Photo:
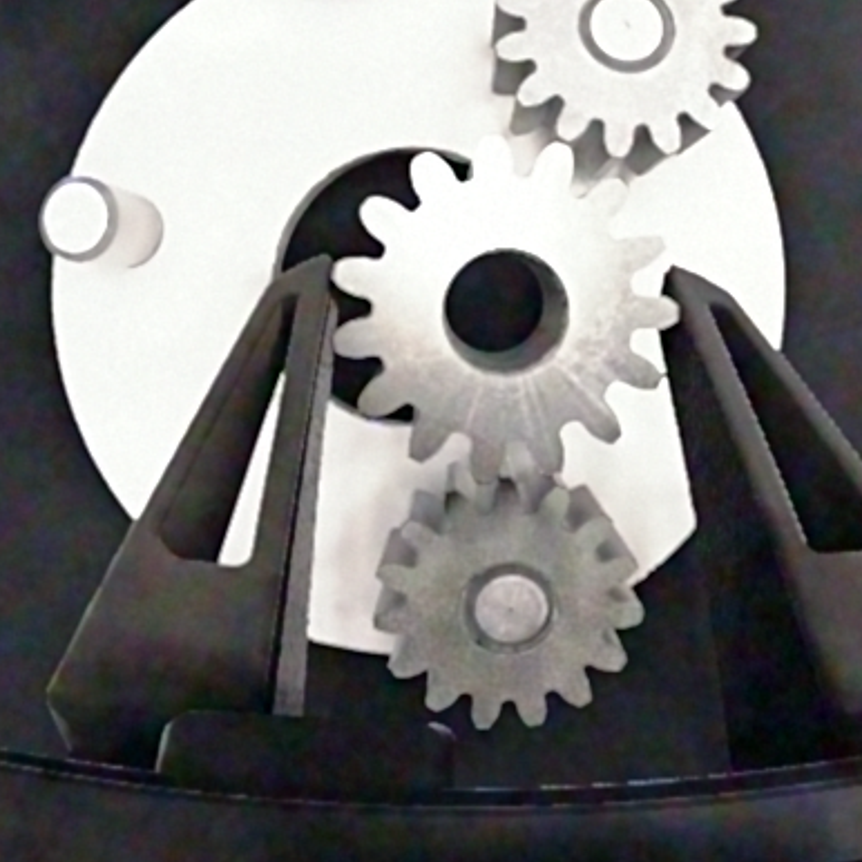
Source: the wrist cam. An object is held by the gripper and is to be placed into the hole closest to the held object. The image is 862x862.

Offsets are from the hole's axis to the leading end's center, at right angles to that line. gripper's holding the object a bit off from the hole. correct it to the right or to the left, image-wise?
to the left

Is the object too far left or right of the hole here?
right

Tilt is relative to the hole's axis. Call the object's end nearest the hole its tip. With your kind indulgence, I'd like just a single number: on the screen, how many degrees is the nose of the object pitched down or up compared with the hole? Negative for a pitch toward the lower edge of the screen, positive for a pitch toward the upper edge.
+3°

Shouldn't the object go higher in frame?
Yes

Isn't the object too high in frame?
No

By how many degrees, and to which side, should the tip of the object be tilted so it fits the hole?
2° to the right

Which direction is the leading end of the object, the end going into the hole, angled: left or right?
left

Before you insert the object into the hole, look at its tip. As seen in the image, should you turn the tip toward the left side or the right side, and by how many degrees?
The right side, 2 degrees
